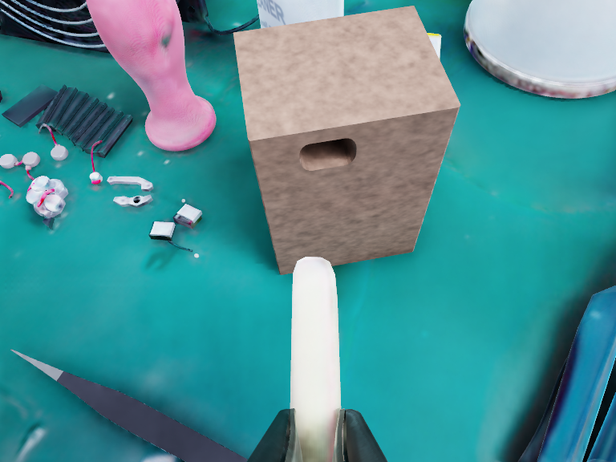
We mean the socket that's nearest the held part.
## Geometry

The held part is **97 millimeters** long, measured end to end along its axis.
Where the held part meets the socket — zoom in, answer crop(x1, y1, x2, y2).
crop(120, 40, 470, 390)
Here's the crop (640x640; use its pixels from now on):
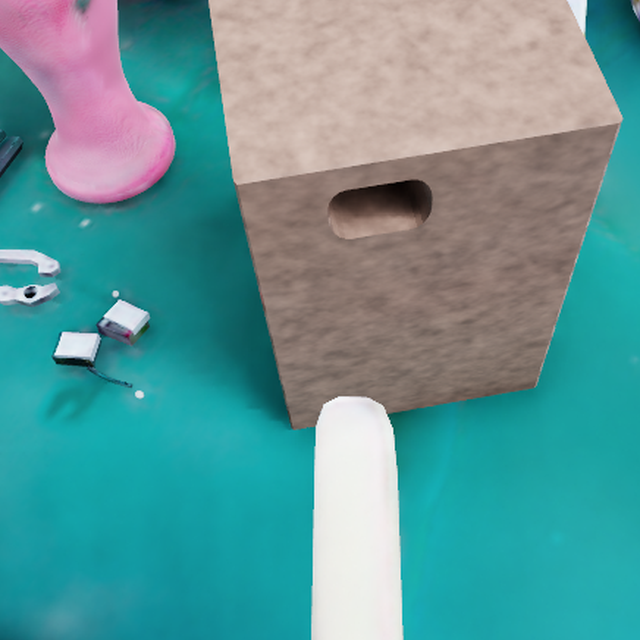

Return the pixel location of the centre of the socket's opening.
[380, 210]

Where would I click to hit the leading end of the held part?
[353, 399]

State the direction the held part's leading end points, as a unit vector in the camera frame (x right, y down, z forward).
[0.00, -0.94, 0.34]

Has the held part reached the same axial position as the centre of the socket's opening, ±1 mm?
No

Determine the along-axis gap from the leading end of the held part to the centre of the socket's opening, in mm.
28.3

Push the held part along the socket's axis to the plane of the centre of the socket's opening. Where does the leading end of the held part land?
[319, 229]

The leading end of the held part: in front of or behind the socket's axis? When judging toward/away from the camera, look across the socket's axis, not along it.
Behind

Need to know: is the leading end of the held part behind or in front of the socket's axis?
Behind

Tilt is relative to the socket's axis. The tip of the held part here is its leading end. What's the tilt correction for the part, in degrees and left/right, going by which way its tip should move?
11° left

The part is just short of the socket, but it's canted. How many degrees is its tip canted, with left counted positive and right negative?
-11°

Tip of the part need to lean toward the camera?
No
